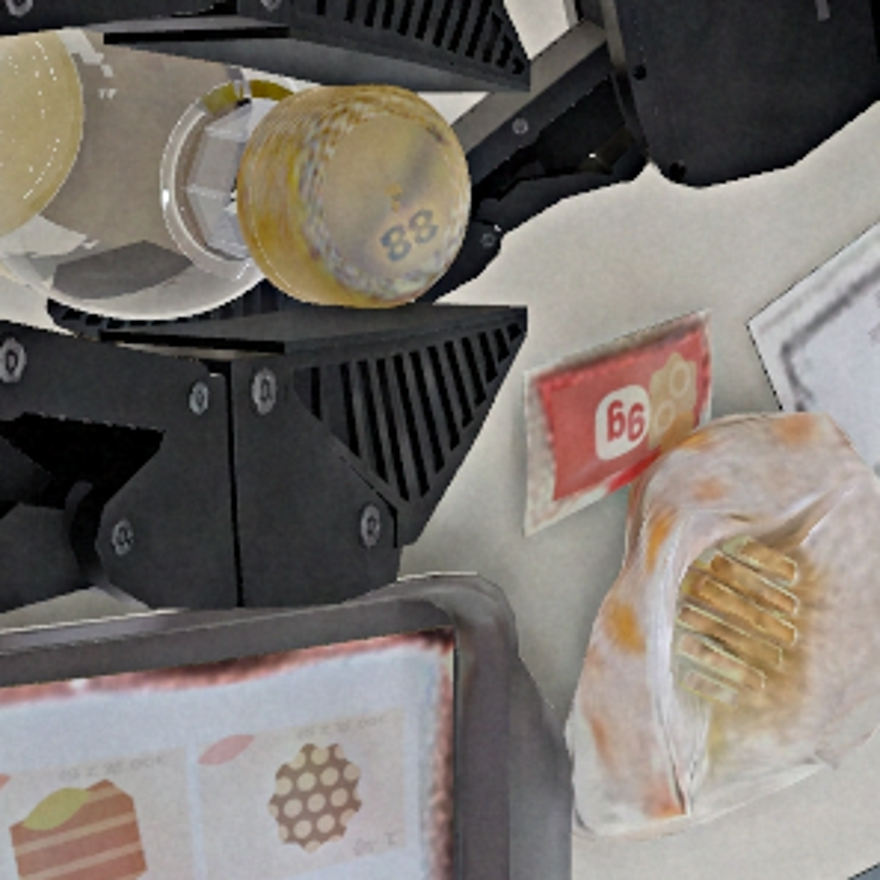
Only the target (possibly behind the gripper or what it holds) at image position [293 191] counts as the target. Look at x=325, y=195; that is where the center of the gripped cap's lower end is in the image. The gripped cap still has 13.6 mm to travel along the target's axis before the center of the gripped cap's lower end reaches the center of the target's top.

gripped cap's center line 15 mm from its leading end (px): x=382, y=196
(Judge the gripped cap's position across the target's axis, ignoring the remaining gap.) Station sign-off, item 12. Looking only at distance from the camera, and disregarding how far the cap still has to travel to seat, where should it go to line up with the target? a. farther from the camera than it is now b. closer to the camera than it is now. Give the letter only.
a
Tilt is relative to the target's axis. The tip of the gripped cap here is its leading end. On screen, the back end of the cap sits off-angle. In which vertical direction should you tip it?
Down
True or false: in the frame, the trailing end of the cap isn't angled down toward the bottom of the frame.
True
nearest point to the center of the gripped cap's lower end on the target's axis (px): x=338, y=200
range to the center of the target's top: 23.5 cm
